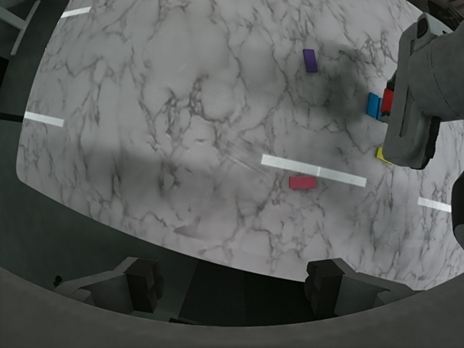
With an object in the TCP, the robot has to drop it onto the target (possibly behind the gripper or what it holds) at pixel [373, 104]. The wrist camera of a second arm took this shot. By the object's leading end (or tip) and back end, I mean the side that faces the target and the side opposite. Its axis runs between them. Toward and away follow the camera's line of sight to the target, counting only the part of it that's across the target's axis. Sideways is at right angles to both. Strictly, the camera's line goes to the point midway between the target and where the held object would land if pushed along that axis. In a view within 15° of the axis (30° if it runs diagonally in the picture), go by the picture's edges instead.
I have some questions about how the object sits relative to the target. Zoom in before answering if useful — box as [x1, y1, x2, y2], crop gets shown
[310, 50, 410, 150]
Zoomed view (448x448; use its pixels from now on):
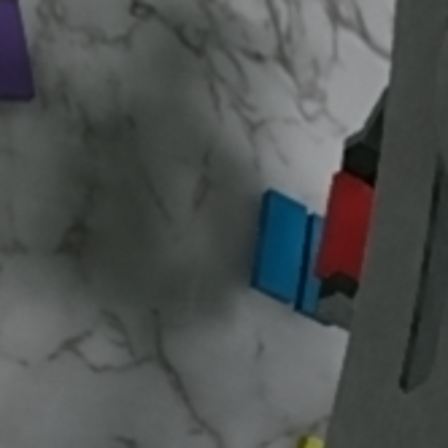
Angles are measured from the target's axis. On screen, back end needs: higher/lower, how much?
Higher, 4.1°
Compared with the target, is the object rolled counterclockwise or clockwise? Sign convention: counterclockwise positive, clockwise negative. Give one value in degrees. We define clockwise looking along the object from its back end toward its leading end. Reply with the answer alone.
-2.6
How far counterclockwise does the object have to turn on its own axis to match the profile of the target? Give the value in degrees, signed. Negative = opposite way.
+2.6
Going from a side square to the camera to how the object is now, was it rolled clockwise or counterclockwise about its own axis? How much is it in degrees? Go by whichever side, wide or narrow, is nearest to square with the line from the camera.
clockwise, 34.7°
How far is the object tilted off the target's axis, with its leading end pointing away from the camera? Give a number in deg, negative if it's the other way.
+2.5
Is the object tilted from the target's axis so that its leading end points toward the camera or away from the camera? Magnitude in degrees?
away, 2.5°
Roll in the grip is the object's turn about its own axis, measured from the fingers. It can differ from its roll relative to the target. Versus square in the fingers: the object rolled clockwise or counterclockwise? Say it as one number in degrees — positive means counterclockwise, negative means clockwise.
-1.7
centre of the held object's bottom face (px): (341, 235)
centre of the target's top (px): (284, 244)
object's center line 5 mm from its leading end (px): (349, 233)
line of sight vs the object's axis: 39.7°
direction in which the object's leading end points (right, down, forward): [0.03, -0.15, 0.99]
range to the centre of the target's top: 42.3 cm
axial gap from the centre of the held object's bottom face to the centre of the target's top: 37.0 mm
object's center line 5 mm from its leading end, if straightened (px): (349, 232)
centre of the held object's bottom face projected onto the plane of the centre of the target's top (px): (287, 254)
